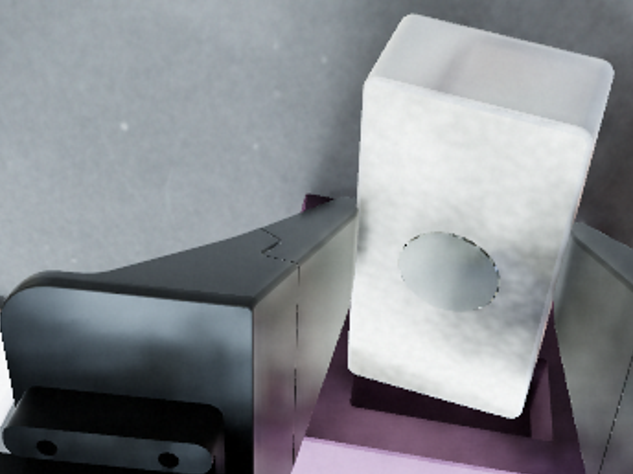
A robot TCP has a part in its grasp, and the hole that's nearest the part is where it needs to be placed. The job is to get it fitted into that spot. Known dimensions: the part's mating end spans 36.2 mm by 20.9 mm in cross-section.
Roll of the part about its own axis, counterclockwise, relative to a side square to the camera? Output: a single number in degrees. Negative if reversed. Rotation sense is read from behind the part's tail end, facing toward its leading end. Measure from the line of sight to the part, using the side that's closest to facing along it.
-8
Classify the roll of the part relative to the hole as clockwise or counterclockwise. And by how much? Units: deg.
clockwise, 12 degrees
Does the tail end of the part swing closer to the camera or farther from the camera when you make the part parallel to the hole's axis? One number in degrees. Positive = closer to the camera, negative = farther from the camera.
-10
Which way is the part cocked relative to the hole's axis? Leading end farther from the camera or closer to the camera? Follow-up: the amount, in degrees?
farther, 10 degrees
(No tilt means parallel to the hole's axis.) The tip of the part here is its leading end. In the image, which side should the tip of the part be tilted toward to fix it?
Left
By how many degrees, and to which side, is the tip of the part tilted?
3° to the right
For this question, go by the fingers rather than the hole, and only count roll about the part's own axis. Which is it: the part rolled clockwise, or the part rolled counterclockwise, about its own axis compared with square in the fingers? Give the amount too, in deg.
clockwise, 13 degrees
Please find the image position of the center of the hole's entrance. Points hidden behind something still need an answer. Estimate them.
[453, 381]
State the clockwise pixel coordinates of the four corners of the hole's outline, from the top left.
[361, 325], [547, 359], [553, 441], [349, 406]
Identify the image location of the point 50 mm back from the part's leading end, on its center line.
[476, 171]
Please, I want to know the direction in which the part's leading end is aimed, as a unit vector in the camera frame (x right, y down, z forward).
[-0.09, 0.66, 0.74]
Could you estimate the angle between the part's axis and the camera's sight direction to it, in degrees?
41 degrees
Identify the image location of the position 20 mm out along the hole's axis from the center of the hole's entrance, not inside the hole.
[474, 306]
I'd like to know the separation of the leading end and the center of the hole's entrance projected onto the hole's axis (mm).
5 mm
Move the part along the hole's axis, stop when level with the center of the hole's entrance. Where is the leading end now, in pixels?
[440, 378]
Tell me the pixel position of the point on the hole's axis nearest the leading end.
[458, 364]
